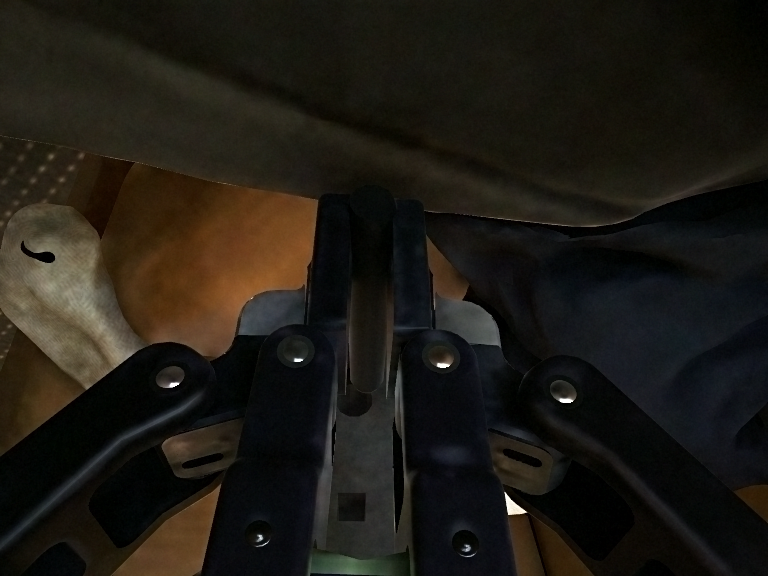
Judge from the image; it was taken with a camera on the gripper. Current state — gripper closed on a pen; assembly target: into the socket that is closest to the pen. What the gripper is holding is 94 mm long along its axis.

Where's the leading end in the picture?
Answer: (366, 380)

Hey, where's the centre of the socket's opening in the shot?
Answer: (354, 400)

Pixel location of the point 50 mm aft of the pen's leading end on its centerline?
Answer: (369, 308)

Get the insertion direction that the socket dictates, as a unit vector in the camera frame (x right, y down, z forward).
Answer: [-0.04, 0.62, 0.79]

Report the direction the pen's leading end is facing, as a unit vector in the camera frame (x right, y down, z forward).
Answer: [-0.04, 0.51, 0.86]

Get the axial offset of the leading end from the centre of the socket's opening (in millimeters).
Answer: 8.9 mm

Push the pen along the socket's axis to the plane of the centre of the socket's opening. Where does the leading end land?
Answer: (366, 393)

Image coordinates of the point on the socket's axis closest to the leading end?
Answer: (354, 387)

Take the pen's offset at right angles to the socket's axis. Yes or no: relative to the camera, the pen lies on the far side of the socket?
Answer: Yes

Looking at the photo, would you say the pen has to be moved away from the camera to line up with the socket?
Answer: No

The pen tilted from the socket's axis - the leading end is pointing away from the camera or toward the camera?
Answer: away

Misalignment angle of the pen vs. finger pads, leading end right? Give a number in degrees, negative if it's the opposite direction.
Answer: 0

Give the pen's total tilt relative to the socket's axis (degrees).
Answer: 7 degrees
